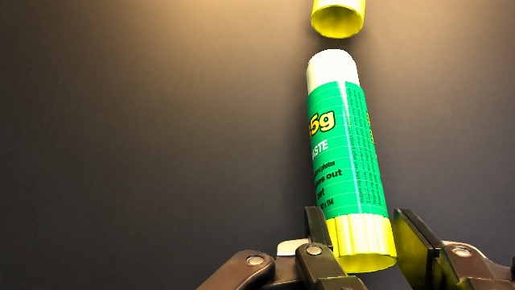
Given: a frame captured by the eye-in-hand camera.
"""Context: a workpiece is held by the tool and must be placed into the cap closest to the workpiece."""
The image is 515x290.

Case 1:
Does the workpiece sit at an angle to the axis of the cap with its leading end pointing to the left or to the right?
left

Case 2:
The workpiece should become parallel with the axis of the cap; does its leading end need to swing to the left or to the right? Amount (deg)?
right, 12°

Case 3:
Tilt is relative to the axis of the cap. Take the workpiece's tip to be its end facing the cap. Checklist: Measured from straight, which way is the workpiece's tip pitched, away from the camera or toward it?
The tip is pitched 10° away from the camera.

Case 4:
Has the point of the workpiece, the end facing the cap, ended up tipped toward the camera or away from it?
Away from it

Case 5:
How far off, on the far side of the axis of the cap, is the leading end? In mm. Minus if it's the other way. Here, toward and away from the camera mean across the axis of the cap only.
-0.9

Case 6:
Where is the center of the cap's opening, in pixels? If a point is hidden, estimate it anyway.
(336, 22)

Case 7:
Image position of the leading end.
(329, 64)

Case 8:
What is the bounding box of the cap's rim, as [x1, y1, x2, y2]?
[313, 6, 361, 37]

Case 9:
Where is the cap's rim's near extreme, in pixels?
(339, 6)

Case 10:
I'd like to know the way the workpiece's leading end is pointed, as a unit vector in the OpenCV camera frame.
[-0.01, -0.85, 0.53]

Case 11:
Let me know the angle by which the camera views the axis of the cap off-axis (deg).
51°

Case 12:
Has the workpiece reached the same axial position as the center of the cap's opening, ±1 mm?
no

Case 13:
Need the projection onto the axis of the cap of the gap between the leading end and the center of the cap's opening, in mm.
29.4 mm

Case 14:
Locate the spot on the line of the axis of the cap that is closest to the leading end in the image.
(330, 65)

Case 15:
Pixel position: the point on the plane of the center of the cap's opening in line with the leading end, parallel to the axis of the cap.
(336, 21)

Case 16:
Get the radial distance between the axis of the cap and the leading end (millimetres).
0.9 mm
